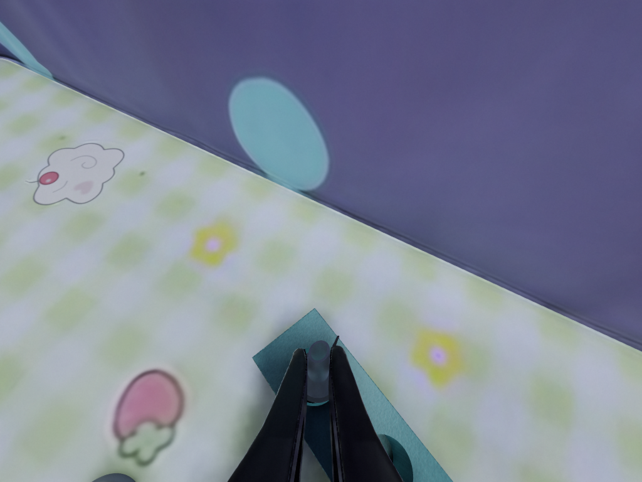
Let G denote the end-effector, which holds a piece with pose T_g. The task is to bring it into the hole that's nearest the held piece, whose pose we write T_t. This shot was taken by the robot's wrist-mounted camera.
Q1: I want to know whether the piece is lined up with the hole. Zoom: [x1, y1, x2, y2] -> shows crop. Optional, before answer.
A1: [260, 330, 390, 460]
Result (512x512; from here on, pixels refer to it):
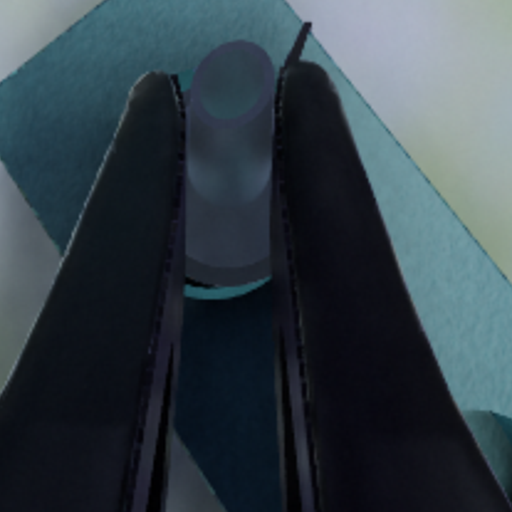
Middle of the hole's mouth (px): (212, 177)
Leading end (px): (228, 178)
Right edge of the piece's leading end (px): (321, 178)
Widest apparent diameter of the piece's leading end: 206 px
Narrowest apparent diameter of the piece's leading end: 185 px
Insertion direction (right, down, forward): [-0.03, 0.49, 0.87]
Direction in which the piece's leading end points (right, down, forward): [-0.01, 0.57, 0.82]

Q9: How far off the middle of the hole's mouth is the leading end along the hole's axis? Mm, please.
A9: Can't tell exactly when looking along the axis: probably 0 to 5 mm. A look from the side would help.
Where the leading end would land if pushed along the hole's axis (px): (228, 179)

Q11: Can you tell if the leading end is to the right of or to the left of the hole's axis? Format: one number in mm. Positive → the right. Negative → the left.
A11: +2

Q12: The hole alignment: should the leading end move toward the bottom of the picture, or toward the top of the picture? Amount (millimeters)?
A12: 0 mm

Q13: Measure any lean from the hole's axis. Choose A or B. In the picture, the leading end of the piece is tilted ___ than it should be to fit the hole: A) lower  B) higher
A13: A

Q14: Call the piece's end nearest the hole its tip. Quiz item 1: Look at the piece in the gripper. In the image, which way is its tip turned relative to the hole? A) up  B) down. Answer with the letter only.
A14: B
